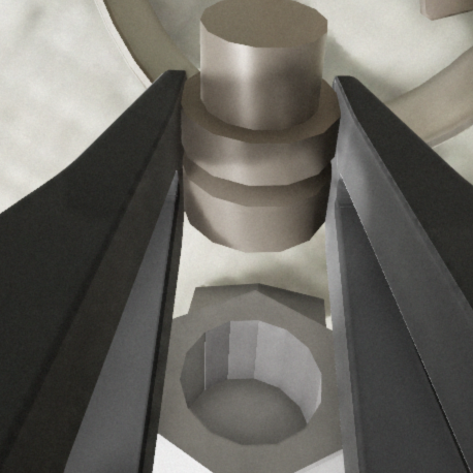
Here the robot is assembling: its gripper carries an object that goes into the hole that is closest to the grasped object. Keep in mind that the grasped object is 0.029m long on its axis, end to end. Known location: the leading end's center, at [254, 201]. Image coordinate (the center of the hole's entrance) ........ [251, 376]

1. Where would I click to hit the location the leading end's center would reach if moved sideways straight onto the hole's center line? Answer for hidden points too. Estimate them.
[263, 225]
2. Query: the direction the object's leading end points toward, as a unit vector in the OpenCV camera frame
[-0.03, 0.83, 0.55]
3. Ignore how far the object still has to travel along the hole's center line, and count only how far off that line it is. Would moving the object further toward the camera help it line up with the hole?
Yes
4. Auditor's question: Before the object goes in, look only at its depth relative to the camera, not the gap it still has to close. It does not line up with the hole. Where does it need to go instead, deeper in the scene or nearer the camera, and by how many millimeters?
Nearer the camera, 5 mm
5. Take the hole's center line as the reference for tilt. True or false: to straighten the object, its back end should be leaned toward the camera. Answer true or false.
false
